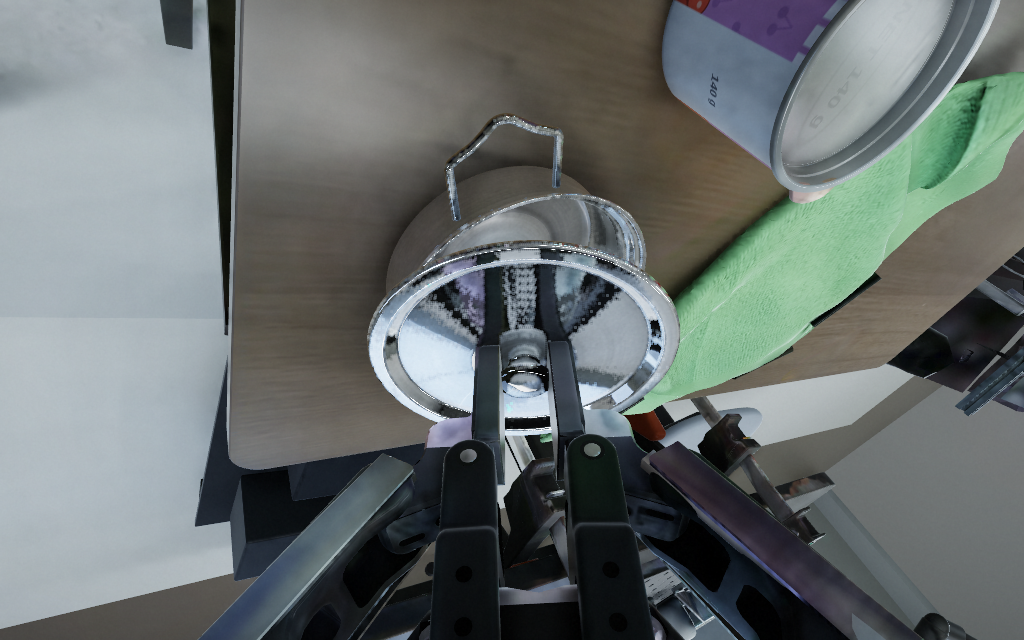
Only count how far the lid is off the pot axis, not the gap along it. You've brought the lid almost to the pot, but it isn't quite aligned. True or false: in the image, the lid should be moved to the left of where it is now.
False
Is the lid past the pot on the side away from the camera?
No
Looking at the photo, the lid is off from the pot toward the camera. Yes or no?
Yes
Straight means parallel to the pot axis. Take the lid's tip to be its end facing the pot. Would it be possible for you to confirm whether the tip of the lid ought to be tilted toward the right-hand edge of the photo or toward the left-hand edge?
It ought to be tilted toward the left-hand edge.
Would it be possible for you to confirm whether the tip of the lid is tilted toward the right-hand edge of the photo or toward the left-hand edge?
It is tilted toward the right-hand edge.
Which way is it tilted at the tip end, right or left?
right
